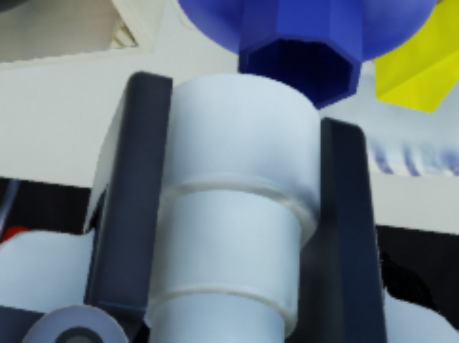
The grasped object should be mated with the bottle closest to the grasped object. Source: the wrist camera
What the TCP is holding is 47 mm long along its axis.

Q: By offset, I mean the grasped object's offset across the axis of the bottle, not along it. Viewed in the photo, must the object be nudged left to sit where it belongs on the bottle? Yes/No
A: No
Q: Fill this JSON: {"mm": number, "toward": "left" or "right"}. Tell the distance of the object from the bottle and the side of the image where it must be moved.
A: {"mm": 9, "toward": "right"}
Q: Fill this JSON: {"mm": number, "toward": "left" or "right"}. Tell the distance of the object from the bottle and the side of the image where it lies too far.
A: {"mm": 9, "toward": "left"}
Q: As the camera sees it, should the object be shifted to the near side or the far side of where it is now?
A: the near side
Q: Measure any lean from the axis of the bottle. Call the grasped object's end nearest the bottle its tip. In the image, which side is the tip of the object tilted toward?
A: Left
